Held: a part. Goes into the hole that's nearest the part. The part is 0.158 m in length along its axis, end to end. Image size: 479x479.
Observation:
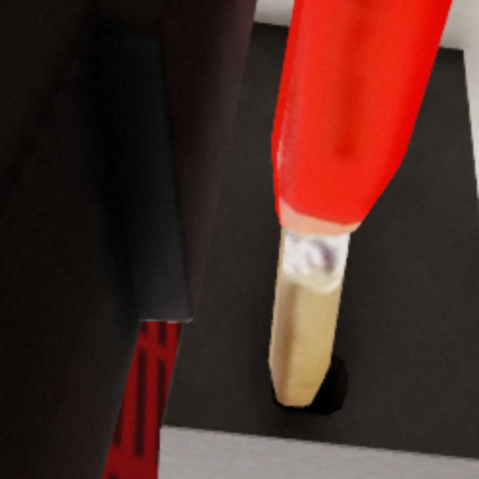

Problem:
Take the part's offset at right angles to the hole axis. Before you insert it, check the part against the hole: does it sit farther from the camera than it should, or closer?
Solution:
Closer
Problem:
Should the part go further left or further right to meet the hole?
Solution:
right
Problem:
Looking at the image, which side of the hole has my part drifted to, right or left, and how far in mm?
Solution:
Left, 1.6 mm
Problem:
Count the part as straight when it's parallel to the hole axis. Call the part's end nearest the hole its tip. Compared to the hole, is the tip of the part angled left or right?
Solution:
Right.
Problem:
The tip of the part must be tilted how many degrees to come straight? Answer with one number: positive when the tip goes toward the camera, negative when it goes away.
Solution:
-6°
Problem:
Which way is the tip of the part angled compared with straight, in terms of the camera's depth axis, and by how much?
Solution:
Toward the camera, 6°
